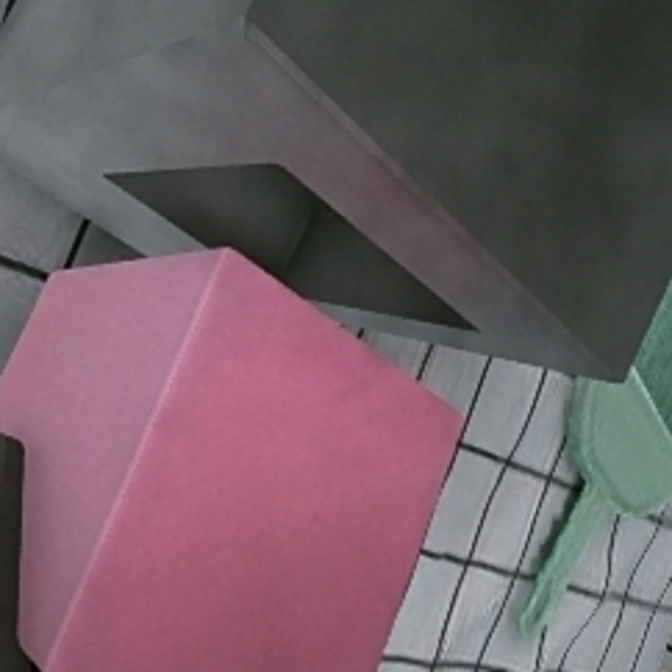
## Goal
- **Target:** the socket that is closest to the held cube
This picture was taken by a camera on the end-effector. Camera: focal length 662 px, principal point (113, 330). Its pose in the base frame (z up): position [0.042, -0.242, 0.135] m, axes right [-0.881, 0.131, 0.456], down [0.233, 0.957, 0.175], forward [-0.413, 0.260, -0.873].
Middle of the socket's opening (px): (275, 247)
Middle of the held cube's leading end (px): (240, 334)
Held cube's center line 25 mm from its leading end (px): (182, 477)
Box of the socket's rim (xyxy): [99, 161, 482, 333]
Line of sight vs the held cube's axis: 74 degrees
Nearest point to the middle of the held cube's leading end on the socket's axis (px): (229, 338)
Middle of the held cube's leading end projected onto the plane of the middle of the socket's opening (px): (290, 232)
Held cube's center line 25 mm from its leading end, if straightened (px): (172, 472)

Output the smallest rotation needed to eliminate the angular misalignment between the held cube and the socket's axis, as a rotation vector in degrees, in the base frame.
[-7, 6, 2]

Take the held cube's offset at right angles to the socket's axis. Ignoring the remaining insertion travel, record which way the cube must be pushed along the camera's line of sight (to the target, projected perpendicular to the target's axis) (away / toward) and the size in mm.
Away, 12 mm

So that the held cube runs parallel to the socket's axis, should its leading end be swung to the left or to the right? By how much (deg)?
Right, 4 degrees

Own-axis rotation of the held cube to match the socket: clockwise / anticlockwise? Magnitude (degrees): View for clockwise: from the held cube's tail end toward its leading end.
Clockwise, 2 degrees

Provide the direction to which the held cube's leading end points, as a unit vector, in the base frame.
[-0.64, -0.75, -0.15]

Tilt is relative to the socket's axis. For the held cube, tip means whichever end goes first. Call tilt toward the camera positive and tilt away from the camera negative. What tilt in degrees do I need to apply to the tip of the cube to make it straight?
+8°

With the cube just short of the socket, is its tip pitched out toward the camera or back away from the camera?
Back away from the camera
